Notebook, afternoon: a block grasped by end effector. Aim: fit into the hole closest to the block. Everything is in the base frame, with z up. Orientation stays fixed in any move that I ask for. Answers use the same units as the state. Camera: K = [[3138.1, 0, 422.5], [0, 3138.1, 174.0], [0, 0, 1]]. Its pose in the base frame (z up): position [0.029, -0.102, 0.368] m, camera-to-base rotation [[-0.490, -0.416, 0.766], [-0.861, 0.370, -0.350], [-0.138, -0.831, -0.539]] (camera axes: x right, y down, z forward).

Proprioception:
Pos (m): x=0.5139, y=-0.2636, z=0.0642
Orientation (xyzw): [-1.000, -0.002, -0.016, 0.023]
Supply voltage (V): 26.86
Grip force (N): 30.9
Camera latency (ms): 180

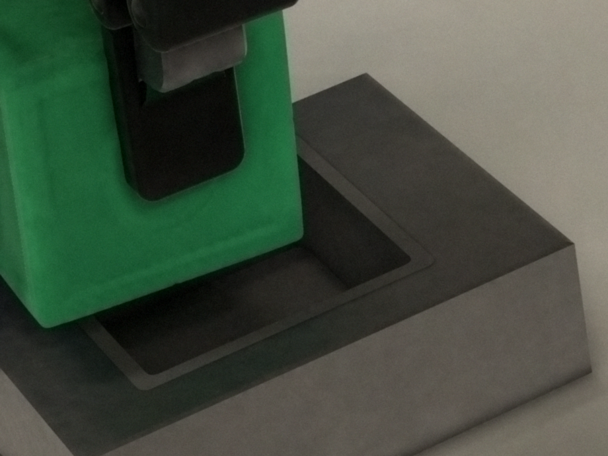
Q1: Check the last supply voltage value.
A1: 26.86 V
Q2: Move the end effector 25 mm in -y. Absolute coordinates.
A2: x=0.5139, y=-0.2886, z=0.0642
